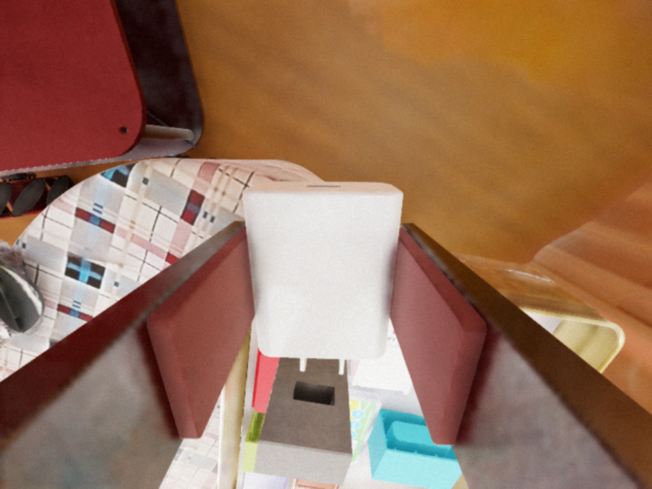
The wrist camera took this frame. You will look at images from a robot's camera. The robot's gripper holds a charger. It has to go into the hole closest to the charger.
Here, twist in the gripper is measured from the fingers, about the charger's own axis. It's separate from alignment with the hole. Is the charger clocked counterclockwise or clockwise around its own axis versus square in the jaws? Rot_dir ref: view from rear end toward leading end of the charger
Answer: Clockwise
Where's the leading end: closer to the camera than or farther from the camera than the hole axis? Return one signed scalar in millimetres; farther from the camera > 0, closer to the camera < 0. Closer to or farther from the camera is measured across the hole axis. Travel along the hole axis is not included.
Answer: -5
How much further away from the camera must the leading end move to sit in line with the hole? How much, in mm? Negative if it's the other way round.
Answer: 5
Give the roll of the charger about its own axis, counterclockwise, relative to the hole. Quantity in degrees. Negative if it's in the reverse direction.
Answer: -2.6
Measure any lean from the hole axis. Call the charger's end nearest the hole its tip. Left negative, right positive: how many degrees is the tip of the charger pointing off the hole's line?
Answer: 10.4°
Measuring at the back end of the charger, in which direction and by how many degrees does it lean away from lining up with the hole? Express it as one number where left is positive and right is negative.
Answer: +10.4°
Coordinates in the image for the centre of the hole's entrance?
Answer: x=314, y=392
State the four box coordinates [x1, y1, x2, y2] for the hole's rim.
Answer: [292, 380, 334, 406]
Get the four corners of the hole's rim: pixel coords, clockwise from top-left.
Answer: x=295, y=380, x=334, y=387, x=334, y=406, x=292, y=399
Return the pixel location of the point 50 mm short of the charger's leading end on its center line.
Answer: x=322, y=226
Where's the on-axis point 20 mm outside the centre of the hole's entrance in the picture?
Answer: x=324, y=351
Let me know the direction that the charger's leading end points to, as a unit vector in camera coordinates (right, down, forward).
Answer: [-0.01, 0.94, 0.35]
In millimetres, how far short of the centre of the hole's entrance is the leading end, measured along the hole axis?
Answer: 17 mm
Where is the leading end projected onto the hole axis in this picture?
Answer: x=322, y=359
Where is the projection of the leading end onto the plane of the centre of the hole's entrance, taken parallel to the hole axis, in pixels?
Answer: x=313, y=404
